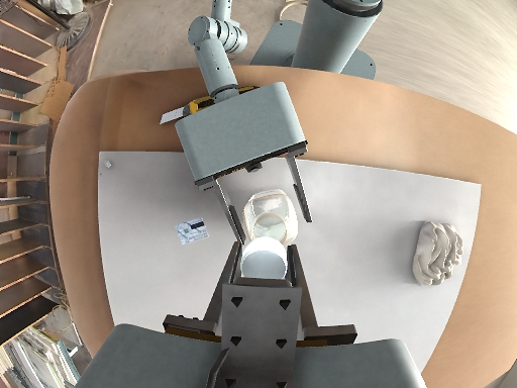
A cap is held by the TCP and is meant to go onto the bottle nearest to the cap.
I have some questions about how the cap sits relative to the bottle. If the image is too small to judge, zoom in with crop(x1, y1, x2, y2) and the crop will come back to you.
crop(220, 180, 330, 290)
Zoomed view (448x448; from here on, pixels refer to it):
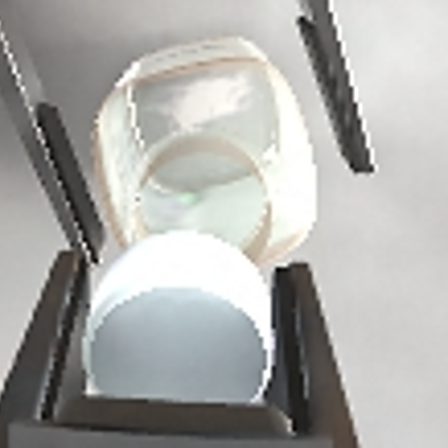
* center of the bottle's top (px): (203, 220)
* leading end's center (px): (181, 310)
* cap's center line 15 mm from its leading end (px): (178, 348)
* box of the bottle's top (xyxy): [134, 152, 272, 286]
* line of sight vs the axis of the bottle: 14.9°
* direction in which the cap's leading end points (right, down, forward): [0.06, -0.25, 0.97]
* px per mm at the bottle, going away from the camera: 4.1
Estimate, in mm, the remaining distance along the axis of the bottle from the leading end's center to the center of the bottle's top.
Hard to tell from nearly end-on: about 20 to 43 mm. A side view would settle it.
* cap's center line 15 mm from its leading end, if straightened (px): (179, 336)
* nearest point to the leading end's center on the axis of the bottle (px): (204, 253)
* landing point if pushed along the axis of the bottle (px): (183, 272)
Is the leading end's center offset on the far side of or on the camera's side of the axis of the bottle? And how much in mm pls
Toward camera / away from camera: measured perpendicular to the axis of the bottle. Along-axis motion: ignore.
13 mm to the far side
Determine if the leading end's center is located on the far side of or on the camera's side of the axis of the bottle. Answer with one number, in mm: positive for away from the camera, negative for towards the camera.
+13
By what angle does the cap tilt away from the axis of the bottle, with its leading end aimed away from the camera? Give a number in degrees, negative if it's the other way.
-9.7
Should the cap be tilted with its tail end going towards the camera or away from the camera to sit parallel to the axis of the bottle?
towards
